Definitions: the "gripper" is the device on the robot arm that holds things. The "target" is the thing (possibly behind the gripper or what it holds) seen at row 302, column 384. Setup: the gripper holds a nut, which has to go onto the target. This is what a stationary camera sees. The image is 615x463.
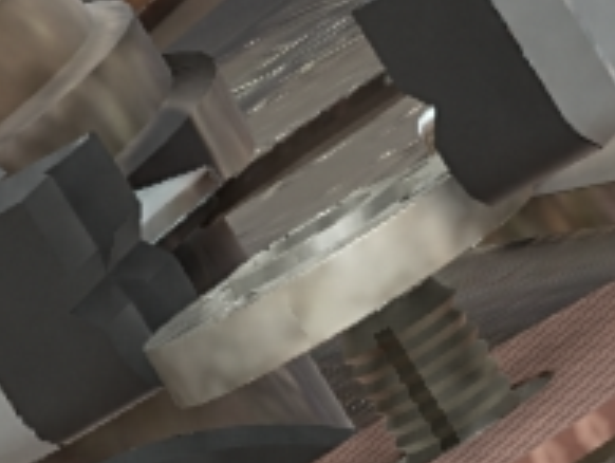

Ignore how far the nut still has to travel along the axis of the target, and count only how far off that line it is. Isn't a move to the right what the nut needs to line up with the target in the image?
Yes
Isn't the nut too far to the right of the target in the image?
No
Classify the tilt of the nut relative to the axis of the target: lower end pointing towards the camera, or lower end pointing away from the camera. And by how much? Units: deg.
towards, 0.4 degrees
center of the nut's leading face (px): (355, 298)
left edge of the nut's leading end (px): (178, 407)
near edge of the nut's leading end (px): (366, 316)
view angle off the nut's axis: 84.5 degrees
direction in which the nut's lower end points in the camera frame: [0.53, 0.85, 0.08]
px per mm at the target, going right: 13.8
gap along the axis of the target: 2 mm
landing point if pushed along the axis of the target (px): (367, 317)
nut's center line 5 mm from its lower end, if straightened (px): (319, 240)
